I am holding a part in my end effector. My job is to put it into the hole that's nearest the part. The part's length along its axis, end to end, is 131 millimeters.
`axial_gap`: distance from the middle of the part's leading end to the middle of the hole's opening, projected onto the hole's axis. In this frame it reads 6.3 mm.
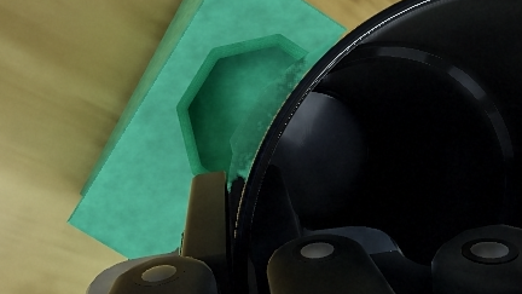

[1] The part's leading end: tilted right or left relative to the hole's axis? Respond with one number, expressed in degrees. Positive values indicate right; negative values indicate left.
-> -8
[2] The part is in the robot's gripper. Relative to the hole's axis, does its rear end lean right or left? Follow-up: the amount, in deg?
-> Right, 8°
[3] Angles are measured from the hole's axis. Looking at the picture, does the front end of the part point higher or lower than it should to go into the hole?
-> higher
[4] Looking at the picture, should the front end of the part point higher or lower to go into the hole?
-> lower
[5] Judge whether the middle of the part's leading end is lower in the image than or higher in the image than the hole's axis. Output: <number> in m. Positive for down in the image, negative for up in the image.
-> +0.010
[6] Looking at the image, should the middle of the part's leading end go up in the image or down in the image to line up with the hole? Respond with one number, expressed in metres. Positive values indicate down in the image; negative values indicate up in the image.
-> -0.010
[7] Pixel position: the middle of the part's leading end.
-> [305, 151]
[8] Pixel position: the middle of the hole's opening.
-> [264, 122]
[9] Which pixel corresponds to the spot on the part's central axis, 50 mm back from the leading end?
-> [345, 172]
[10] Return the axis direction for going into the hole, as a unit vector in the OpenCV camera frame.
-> [-0.06, -0.09, 0.99]
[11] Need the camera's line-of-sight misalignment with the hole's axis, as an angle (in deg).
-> 1°
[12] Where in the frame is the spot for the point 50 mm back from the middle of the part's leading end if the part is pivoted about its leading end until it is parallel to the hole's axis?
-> [321, 162]
